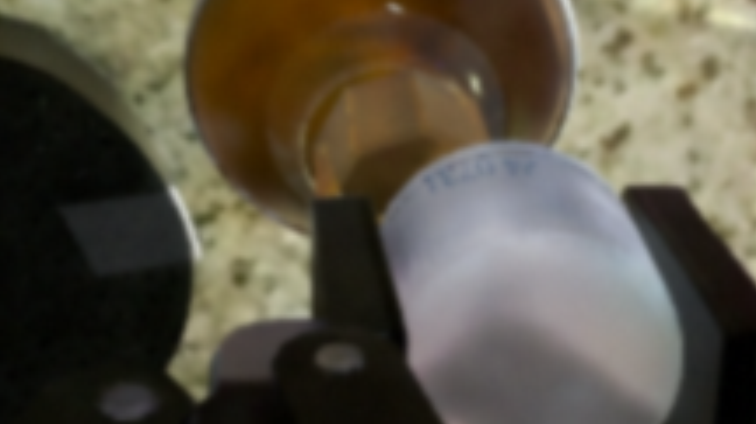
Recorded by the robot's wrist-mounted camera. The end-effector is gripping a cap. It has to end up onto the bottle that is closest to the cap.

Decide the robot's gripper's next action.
Shift the cap 9.1 mm left and 1.9 mm away from the camera. Then slide it straight on.

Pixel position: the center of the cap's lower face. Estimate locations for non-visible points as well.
(503, 264)

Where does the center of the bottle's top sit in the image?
(415, 217)

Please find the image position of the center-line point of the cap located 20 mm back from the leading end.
(526, 351)

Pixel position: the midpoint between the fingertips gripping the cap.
(487, 264)

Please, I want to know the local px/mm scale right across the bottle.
7.7

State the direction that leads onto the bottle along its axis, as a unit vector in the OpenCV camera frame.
[0.03, -0.37, 0.93]

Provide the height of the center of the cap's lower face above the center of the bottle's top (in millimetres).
21.4 mm

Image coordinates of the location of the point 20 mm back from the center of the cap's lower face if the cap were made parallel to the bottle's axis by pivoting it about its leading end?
(529, 353)

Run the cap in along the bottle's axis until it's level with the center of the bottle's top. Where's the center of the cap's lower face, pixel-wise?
(482, 189)

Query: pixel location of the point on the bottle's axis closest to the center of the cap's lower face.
(429, 295)
